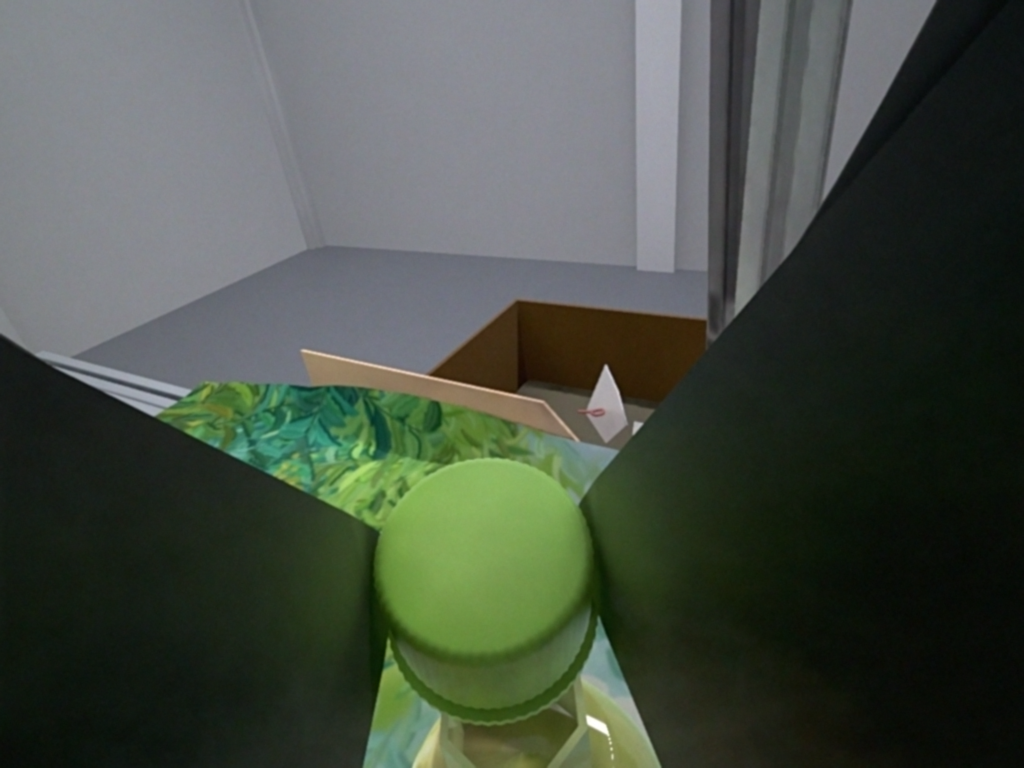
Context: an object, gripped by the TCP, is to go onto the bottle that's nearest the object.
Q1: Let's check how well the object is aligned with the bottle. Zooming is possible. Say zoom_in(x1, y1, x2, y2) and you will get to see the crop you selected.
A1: zoom_in(200, 358, 610, 768)
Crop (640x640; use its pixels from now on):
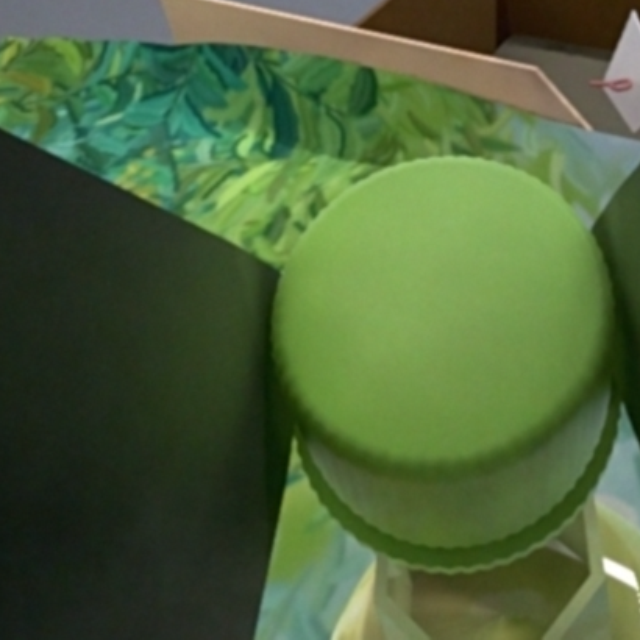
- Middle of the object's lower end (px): [457, 388]
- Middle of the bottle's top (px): [488, 541]
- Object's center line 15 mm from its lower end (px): [445, 317]
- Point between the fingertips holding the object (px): [432, 294]
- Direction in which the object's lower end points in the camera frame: [0.05, 0.69, 0.72]
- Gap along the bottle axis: 22.7 mm
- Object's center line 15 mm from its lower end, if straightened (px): [436, 281]
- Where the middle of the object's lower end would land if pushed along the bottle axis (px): [484, 518]
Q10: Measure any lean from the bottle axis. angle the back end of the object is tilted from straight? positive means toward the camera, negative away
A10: +16°
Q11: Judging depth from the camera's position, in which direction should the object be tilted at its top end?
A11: Away from the camera's position
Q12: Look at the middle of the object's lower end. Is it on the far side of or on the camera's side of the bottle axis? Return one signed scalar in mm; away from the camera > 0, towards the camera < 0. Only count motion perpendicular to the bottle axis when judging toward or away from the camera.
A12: +2.7
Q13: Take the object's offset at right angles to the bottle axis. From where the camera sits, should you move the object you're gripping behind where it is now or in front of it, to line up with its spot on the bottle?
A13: In front
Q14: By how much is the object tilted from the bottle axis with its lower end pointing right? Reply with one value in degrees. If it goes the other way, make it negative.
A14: -1
